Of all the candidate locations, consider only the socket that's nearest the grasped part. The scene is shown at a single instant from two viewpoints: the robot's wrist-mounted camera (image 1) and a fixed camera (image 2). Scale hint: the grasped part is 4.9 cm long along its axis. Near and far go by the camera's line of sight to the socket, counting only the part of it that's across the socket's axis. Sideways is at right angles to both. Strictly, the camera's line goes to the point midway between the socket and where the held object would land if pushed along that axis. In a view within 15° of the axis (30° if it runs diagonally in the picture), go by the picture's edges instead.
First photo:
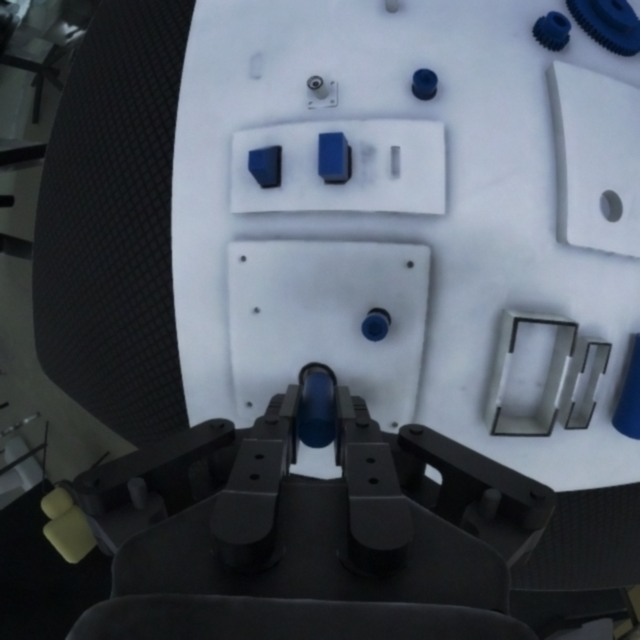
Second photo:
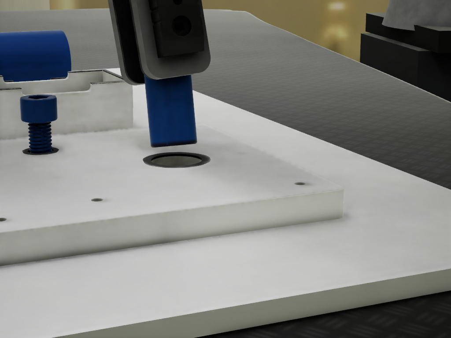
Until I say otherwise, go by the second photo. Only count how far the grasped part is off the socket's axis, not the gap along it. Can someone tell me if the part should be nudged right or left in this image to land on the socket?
It should be nudged right.

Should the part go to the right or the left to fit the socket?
It should go to the right.

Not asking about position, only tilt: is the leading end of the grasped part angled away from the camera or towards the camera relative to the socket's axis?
towards

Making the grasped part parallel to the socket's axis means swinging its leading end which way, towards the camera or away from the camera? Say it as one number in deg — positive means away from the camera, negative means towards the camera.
+13

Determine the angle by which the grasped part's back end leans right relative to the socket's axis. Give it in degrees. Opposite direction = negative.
-4

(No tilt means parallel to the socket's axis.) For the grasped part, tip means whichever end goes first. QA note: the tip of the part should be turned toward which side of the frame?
Left

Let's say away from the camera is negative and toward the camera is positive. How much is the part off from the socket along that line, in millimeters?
-1.9 mm

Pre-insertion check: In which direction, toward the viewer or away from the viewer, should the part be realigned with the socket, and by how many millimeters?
Toward the viewer, 1.9 mm
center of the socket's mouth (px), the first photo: [317, 380]
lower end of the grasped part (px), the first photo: [318, 384]
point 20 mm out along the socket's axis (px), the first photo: [307, 396]
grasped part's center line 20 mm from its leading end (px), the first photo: [318, 401]
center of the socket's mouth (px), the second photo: [176, 159]
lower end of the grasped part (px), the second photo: [174, 145]
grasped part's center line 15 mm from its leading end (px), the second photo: [170, 100]
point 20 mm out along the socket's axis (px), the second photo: [175, 100]
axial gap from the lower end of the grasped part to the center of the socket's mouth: 4.4 mm
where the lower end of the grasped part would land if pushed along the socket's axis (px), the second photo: [174, 158]
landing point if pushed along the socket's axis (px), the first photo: [320, 381]

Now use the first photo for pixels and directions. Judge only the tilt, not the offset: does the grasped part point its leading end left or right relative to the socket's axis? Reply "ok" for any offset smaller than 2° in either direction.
left

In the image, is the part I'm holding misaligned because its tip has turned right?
No
